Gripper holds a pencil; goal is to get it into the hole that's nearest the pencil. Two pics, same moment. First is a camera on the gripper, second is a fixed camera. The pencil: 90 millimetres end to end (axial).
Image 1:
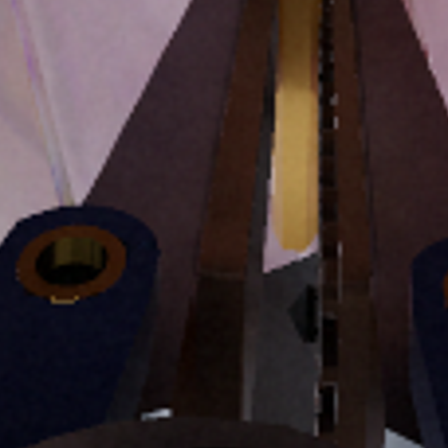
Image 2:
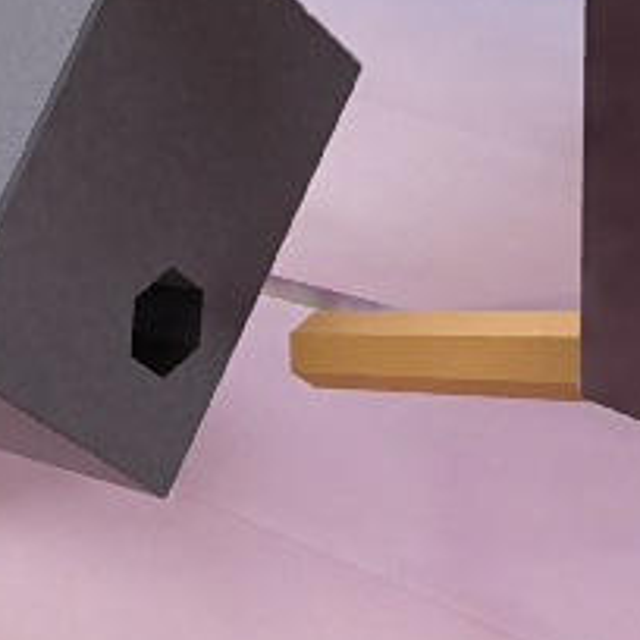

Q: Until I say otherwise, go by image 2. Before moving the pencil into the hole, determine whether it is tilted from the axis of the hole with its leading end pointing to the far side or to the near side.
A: Far side
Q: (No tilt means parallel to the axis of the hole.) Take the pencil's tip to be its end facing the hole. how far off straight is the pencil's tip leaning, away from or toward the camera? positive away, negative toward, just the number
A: +6°
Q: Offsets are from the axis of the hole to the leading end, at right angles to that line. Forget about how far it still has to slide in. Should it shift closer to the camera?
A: Yes
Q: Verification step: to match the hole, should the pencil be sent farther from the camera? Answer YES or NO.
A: NO
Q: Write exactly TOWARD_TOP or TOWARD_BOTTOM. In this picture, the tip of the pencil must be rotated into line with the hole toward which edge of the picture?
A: TOWARD_TOP
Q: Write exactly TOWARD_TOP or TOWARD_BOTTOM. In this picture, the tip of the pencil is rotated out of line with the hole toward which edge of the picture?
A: TOWARD_BOTTOM
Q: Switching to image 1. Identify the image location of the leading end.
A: (294, 231)
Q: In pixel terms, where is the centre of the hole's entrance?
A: (321, 314)
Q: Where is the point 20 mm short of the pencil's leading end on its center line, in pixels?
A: (296, 148)
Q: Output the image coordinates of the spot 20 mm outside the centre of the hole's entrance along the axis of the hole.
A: (326, 217)
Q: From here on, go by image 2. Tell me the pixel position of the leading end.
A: (314, 350)
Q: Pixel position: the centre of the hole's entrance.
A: (167, 323)
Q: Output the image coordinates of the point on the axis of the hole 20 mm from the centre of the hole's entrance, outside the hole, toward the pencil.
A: (353, 356)
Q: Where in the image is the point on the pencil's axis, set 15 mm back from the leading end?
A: (462, 353)
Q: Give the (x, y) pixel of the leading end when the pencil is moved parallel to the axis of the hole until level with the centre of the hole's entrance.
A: (212, 332)
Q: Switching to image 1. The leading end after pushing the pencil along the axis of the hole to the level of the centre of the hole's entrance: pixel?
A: (293, 285)
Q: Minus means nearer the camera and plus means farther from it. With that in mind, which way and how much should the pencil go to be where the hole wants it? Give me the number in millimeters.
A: -4.0 mm
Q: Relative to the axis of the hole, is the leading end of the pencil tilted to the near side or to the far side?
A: Far side
